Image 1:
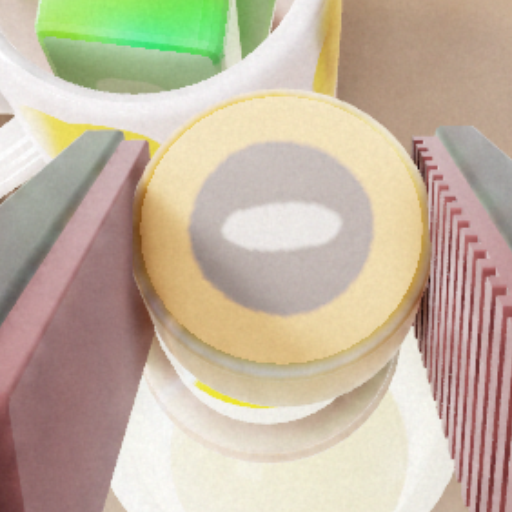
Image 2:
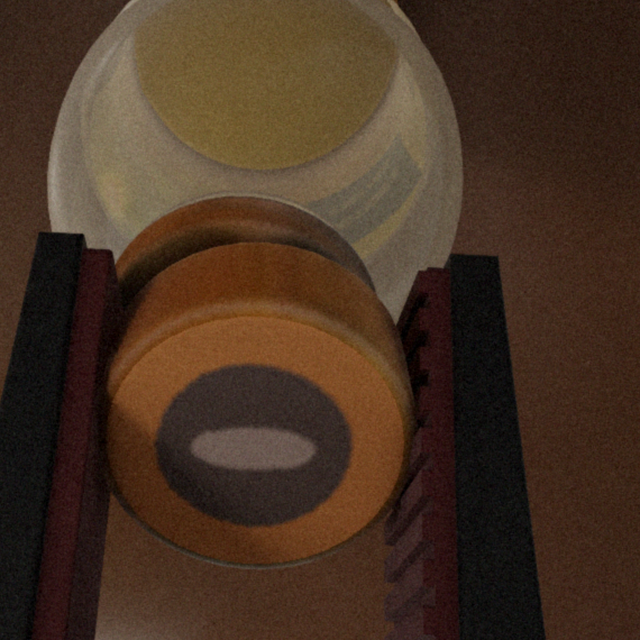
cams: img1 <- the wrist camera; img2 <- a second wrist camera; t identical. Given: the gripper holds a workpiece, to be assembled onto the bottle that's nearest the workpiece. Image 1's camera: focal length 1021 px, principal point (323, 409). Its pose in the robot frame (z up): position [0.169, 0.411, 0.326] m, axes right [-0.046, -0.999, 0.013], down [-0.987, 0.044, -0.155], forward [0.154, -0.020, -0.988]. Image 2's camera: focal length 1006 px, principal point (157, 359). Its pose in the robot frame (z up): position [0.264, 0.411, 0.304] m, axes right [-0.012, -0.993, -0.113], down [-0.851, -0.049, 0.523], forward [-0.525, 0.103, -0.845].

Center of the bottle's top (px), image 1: (267, 320)
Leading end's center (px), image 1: (283, 270)
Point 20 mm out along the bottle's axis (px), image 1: (259, 275)
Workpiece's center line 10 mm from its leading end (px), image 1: (282, 239)
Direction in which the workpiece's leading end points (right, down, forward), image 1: [-0.03, 0.20, 0.98]
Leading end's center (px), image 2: (254, 378)
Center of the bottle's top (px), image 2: (236, 350)
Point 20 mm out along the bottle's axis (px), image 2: (227, 448)
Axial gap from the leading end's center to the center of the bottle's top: 11.1 mm
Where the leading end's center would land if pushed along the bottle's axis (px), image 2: (257, 328)
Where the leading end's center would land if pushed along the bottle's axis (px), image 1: (285, 295)
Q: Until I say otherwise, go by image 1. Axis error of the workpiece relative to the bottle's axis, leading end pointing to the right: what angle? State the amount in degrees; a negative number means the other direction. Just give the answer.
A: -1
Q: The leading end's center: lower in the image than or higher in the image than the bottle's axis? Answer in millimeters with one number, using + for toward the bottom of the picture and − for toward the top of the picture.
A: -3.3
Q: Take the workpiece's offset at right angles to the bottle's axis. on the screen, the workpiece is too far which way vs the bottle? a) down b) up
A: b
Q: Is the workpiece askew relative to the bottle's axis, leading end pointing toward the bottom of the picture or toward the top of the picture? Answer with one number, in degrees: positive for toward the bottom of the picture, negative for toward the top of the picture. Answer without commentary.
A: 2
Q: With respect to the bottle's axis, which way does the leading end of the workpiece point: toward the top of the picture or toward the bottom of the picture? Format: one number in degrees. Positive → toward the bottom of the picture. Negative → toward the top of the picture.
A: 2
